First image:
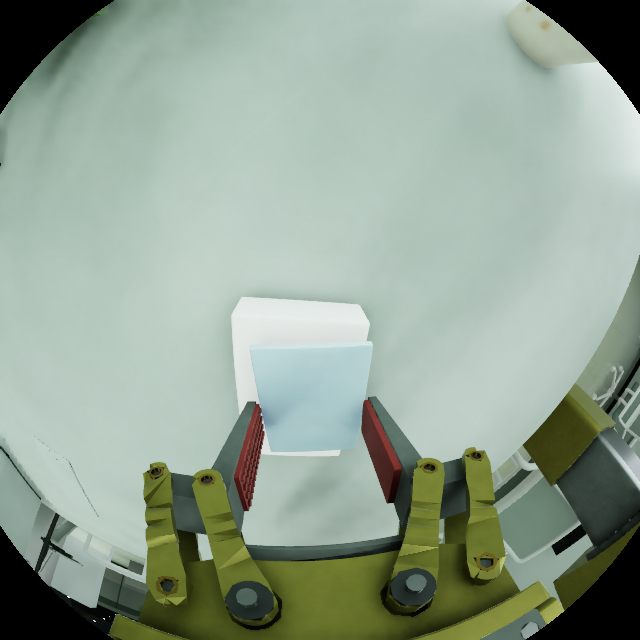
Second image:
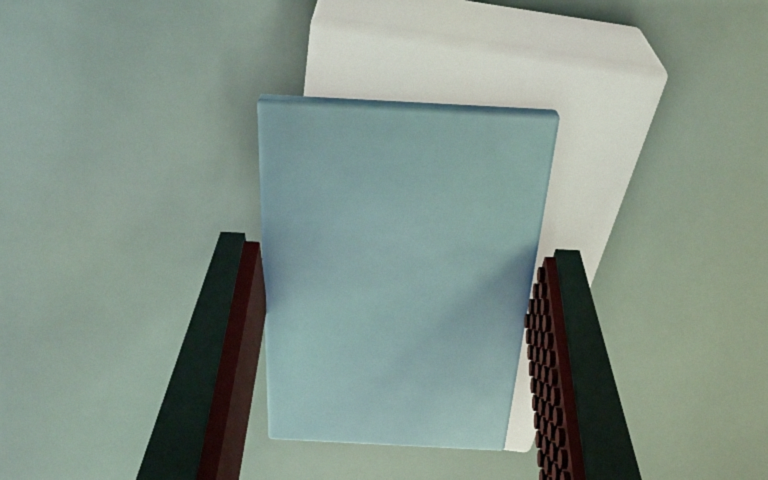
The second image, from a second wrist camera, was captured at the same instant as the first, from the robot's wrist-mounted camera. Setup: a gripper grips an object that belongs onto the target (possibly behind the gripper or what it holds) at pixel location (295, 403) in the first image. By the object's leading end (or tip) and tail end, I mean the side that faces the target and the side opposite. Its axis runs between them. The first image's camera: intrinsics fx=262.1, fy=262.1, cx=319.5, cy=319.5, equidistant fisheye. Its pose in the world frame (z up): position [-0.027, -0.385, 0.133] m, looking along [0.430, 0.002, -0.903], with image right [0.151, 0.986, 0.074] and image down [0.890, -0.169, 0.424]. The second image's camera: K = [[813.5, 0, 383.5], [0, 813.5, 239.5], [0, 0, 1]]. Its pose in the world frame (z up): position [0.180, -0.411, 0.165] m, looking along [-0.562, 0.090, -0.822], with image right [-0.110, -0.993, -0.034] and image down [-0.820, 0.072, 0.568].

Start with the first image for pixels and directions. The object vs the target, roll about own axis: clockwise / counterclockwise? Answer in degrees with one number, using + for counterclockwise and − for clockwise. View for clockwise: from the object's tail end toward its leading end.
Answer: 6
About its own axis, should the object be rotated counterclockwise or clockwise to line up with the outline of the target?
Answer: Clockwise
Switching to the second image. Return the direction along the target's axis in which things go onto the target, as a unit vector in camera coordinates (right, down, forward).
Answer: [0.03, -0.57, 0.82]
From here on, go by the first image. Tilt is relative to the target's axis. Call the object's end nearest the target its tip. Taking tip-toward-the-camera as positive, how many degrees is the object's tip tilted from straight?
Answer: 4 degrees
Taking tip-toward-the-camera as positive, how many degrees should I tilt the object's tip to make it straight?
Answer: -4 degrees
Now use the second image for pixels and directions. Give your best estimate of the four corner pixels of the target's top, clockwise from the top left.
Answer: (309, 17), (673, 72), (530, 456), (271, 424)
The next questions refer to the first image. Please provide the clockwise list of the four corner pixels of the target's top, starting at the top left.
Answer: (230, 313), (371, 322), (339, 457), (244, 453)
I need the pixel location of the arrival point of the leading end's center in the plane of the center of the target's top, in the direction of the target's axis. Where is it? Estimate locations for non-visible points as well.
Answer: (311, 401)
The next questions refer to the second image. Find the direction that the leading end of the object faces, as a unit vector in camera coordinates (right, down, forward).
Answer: [0.02, -0.51, 0.86]
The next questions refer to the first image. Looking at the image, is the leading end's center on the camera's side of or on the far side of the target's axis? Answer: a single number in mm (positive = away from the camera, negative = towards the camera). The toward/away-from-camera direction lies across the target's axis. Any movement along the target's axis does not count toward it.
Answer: -1.2
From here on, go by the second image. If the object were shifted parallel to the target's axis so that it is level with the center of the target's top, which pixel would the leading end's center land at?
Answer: (396, 278)
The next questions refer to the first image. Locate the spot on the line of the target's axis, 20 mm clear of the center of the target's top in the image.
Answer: (295, 430)
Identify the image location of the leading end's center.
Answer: (312, 405)
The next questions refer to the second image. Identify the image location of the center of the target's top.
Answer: (440, 276)
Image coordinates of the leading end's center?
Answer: (396, 288)
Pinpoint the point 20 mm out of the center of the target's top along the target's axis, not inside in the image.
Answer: (442, 338)
